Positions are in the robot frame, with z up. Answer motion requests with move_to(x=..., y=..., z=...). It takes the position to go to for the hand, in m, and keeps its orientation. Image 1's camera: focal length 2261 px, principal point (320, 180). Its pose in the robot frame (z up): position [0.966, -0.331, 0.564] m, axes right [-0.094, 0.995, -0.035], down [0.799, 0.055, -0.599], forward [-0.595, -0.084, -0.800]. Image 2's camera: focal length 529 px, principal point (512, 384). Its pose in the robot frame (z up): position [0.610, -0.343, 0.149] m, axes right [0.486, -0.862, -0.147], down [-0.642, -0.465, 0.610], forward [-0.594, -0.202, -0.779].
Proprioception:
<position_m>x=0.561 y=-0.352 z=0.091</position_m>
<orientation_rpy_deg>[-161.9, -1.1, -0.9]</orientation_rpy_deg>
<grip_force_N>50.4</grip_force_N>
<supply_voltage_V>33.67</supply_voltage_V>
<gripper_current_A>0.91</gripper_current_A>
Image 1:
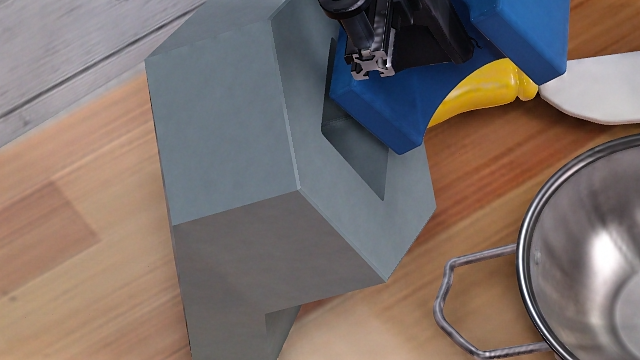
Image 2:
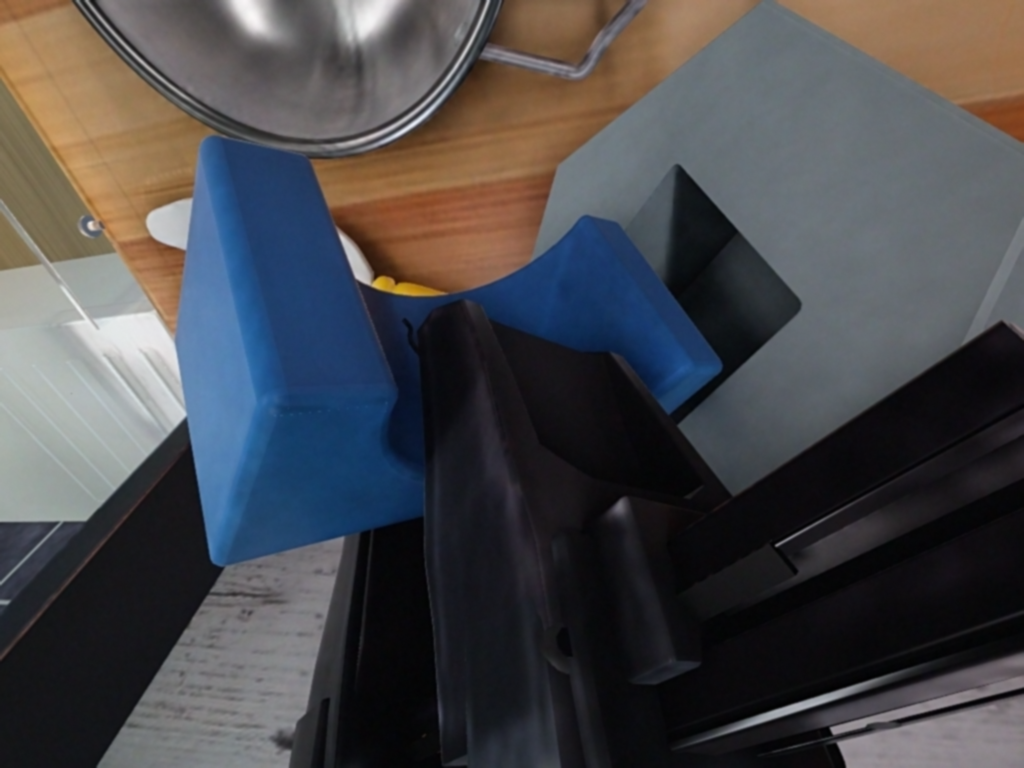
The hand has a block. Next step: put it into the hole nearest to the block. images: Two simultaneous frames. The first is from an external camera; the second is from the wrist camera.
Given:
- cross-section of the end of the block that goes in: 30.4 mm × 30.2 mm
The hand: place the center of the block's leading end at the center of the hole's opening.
move_to(x=0.570, y=-0.354, z=0.089)
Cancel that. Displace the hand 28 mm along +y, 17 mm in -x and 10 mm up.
move_to(x=0.544, y=-0.324, z=0.101)
